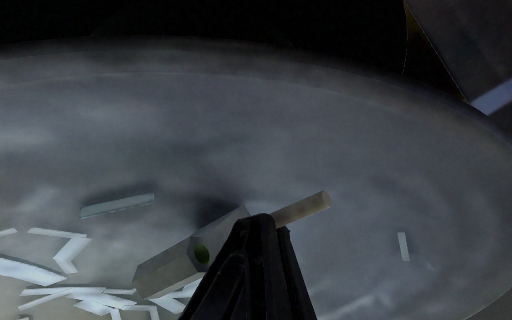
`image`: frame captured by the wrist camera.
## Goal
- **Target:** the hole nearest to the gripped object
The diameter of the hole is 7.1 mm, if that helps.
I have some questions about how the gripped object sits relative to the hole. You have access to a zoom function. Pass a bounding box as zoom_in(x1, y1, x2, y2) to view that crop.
zoom_in(180, 130, 340, 290)
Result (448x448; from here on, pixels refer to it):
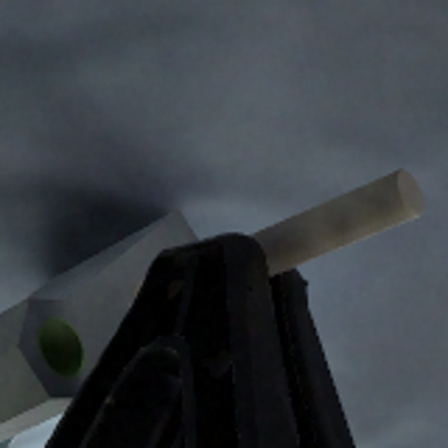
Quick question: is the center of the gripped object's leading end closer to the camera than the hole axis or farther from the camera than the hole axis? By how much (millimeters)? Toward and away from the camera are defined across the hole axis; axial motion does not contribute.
Farther, 3.2 mm
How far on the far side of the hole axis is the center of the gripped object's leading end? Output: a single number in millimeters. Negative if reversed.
3.2
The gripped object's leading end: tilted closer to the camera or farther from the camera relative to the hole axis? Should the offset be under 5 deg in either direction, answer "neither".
neither
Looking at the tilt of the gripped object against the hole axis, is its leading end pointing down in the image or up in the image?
Up
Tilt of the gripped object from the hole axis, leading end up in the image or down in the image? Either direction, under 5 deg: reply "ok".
ok
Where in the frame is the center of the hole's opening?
(61, 347)
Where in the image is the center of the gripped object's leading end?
(148, 303)
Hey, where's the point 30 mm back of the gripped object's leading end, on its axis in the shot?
(352, 216)
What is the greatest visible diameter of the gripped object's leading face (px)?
44 px
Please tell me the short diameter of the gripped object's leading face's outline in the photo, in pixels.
27 px
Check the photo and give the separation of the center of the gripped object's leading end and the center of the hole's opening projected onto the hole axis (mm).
12.6 mm
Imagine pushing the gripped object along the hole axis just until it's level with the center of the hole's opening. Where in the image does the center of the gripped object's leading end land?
(77, 339)
